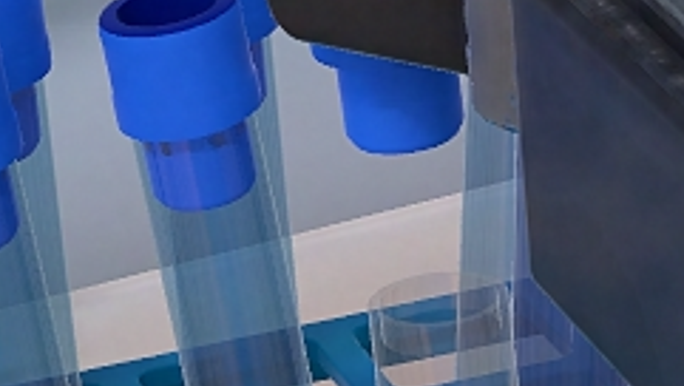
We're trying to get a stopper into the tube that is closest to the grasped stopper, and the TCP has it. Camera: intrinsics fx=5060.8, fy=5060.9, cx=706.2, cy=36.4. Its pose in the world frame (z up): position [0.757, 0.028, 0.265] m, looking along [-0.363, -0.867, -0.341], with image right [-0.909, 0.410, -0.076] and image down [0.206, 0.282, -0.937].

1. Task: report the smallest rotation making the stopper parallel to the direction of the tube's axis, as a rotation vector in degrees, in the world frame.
[-1, -2, 0]
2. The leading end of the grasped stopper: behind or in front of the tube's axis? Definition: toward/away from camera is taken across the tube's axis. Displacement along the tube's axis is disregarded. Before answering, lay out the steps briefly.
Lower end at [406, 134], tube at [438, 299]
Gap along the axis ≈ 12.6 mm
Pushed straight in, it lands at [420, 275]
Its miss has a component of 26.2 px away from the viewer
Scale that way ≈ 4.6 px/mm
Offset = 26.2 / 4.6 = 5.7 mm
Final answer: behind
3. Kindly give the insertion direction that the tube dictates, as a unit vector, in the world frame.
[0.00, 0.00, -1.00]
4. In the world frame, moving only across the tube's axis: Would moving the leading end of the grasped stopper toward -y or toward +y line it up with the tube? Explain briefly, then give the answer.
Move to the right ≈ 1.2 mm, along [-0.95, 0.33, 0.00]
Move away from the viewer ≈ -5.7 mm, along [-0.33, -0.95, 0.00]
y: 1.2 × 0.33 + -5.7 × -0.95 = 5.8 mm
Final answer: +y
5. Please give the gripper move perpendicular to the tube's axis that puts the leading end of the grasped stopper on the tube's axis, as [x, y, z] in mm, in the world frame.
[0.7, 5.8, 0.0]
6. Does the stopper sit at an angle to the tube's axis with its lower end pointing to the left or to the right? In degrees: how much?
2° right
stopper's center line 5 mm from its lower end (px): [398, 78]
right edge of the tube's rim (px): [498, 293]
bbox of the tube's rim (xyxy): [378, 275, 498, 323]
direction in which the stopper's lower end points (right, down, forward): [0.11, 0.93, 0.34]
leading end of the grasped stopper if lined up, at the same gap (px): [423, 157]
